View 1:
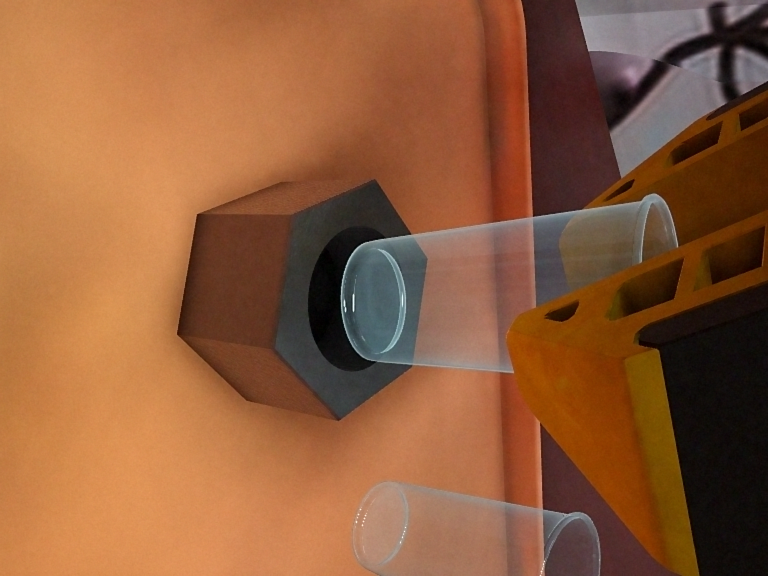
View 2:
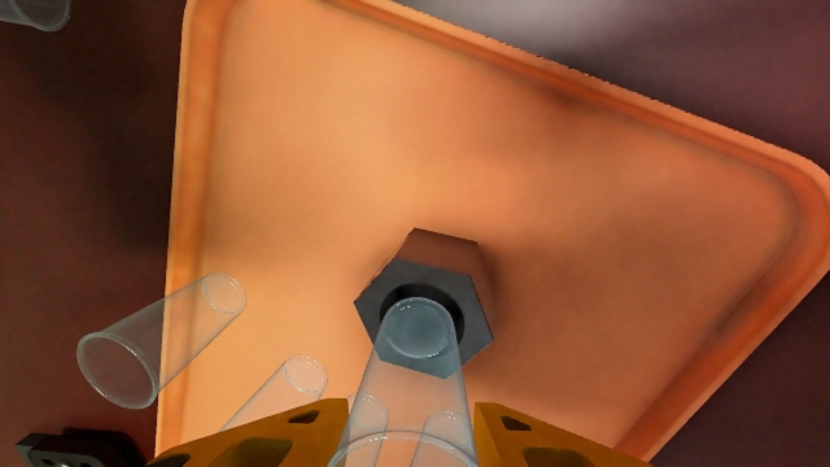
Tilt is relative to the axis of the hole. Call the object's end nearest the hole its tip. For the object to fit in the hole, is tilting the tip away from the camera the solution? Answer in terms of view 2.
No

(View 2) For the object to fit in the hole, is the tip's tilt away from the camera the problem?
Yes

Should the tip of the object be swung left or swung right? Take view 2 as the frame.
It should be swung right.
